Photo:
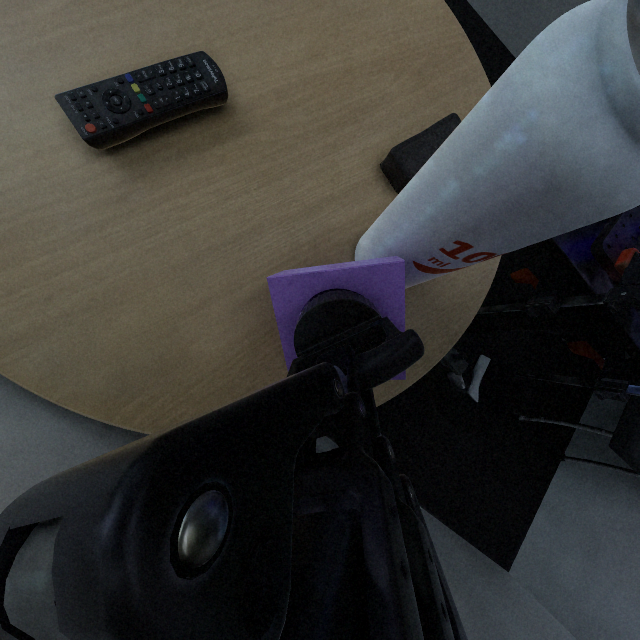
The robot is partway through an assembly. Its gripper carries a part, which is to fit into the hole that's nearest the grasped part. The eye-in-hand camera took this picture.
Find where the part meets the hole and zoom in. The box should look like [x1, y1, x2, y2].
[240, 200, 410, 370]
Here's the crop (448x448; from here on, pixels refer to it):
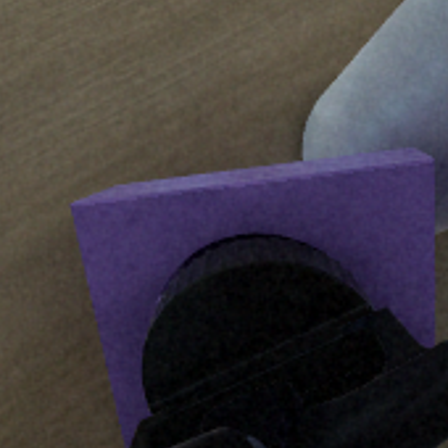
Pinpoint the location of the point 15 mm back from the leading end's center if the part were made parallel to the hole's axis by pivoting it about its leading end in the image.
(256, 365)
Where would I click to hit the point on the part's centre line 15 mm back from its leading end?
(263, 369)
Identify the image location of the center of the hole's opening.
(259, 342)
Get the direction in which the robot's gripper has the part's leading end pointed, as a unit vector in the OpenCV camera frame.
[0.05, -0.43, 0.90]
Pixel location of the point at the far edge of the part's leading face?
(236, 432)
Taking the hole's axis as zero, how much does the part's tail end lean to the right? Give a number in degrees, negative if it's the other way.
9
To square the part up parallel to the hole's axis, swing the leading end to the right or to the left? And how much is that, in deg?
9 deg right
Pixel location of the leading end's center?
(262, 344)
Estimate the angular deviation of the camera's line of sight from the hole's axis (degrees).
25
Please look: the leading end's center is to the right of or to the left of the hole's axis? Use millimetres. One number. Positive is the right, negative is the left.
1.0
